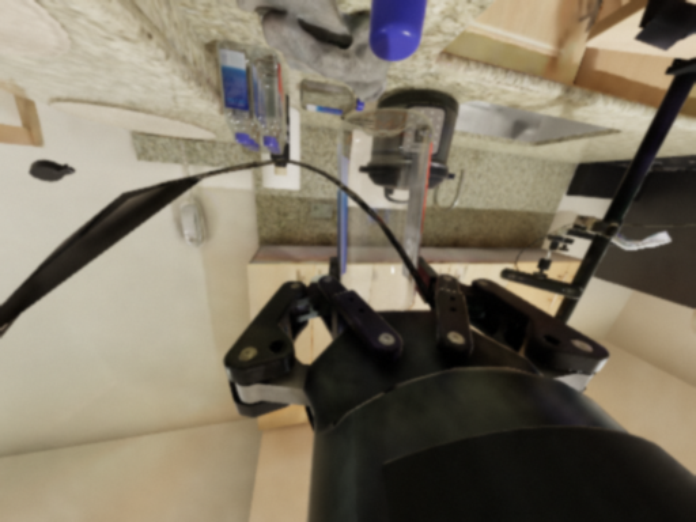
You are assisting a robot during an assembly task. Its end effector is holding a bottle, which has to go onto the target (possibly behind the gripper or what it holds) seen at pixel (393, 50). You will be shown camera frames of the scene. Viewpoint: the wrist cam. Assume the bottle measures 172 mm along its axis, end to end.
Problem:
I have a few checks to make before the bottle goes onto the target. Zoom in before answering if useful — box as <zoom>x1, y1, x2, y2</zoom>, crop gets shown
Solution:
<zoom>270, 0, 580, 310</zoom>
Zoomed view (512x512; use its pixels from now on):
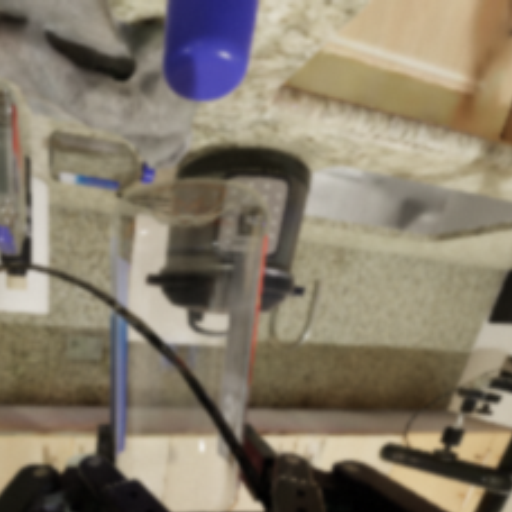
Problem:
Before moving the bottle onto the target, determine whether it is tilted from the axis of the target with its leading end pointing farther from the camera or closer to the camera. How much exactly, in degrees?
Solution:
farther, 3 degrees
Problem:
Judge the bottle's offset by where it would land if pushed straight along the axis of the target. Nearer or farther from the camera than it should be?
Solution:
farther
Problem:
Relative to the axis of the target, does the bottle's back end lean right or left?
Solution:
right
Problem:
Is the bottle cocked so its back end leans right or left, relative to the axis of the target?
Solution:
right
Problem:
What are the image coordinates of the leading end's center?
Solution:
(186, 201)
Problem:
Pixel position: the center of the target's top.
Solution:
(202, 82)
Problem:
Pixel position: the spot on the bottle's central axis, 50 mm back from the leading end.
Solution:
(179, 328)
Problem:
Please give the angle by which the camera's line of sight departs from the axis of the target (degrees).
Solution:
64 degrees
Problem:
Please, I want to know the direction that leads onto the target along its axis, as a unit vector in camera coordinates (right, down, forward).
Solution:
[0.08, -0.94, -0.34]
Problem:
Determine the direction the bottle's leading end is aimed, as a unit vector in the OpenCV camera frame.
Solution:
[0.01, -0.96, -0.28]
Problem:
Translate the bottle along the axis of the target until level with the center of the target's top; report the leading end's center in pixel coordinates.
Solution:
(199, 89)
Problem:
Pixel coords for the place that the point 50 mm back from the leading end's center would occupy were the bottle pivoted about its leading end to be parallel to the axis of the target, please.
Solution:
(171, 327)
